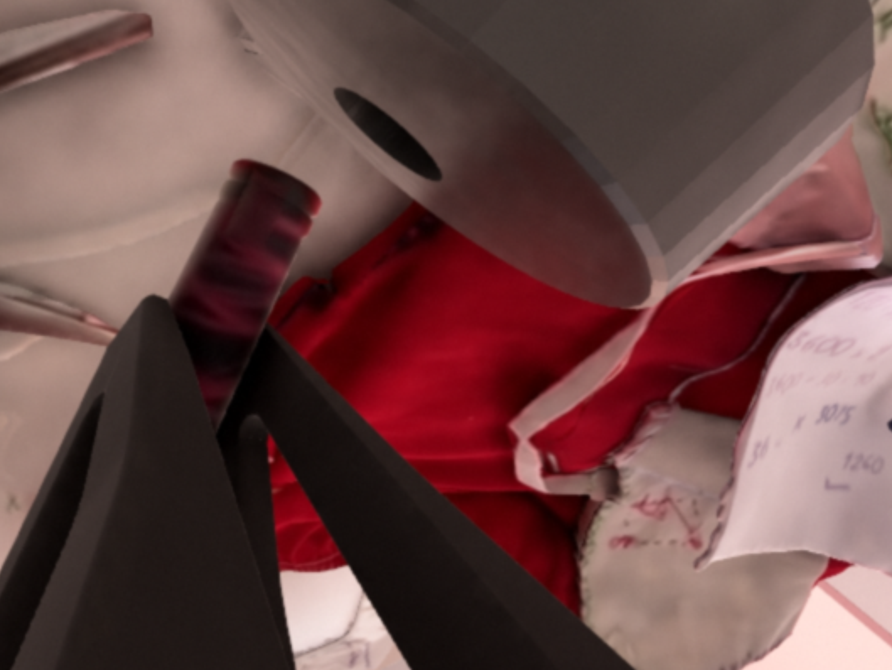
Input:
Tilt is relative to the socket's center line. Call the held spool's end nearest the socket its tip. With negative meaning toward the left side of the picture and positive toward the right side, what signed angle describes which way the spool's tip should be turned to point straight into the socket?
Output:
+18°

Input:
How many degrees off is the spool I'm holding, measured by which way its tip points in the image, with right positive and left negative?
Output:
-18°

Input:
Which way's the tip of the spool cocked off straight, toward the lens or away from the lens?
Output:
Away

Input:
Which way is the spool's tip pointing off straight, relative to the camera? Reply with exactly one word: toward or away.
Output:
away

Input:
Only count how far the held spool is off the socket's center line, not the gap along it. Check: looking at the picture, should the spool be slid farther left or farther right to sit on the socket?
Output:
Farther right

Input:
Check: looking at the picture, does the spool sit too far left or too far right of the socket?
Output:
Too far left

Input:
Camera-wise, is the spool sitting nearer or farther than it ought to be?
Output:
farther
